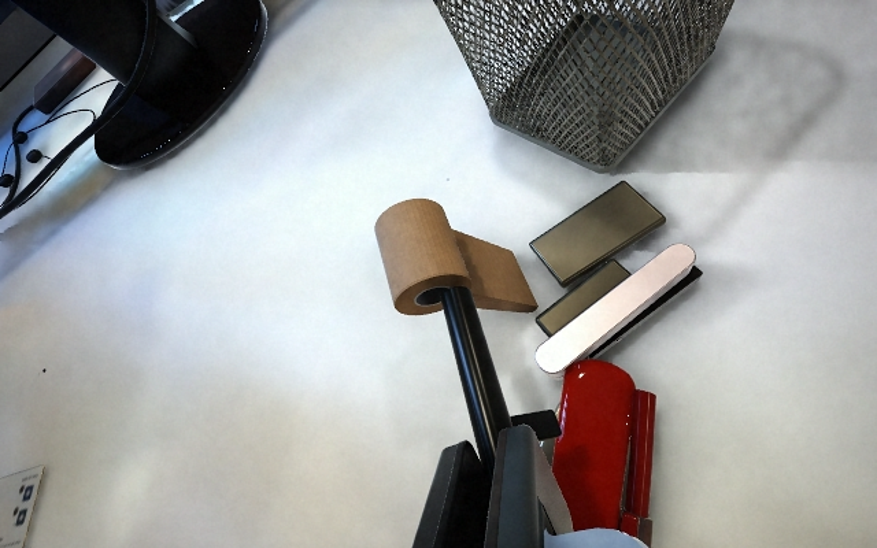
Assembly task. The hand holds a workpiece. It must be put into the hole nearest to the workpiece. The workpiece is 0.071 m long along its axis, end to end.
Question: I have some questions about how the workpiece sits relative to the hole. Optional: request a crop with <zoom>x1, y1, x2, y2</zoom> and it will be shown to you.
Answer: <zoom>370, 250, 560, 440</zoom>
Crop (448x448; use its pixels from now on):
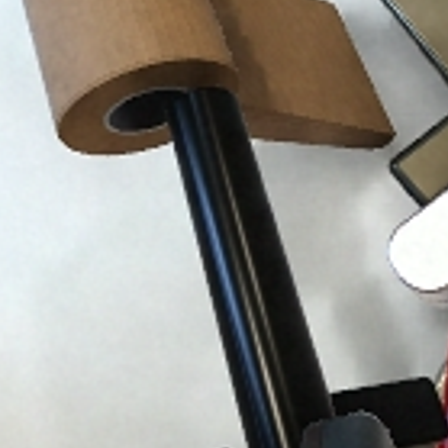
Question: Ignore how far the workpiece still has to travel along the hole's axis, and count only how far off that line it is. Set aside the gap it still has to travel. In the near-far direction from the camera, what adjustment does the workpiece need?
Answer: Move it farther from the camera.
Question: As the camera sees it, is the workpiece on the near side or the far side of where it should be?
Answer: the near side
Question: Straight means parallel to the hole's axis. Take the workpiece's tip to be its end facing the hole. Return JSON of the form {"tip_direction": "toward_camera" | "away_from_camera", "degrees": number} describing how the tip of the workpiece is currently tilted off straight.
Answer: {"tip_direction": "away_from_camera", "degrees": 5}
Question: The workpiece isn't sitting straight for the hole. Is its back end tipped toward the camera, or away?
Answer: Toward
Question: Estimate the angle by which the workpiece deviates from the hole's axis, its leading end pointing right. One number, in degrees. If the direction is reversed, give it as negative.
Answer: 4
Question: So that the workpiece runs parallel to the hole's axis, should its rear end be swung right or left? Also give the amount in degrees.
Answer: Right, 4°
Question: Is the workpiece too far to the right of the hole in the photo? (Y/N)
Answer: Y
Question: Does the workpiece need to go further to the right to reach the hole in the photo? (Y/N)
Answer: N
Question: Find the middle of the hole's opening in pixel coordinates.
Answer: (150, 111)
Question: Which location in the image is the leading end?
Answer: (201, 104)
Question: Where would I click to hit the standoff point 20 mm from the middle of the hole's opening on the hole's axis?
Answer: (199, 263)
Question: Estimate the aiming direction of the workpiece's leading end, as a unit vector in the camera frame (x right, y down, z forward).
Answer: [-0.21, -0.81, 0.55]
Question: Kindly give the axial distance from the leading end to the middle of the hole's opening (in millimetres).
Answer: 3.0 mm
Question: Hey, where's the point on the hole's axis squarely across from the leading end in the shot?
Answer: (157, 132)
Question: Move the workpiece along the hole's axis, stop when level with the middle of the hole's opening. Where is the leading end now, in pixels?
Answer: (193, 83)
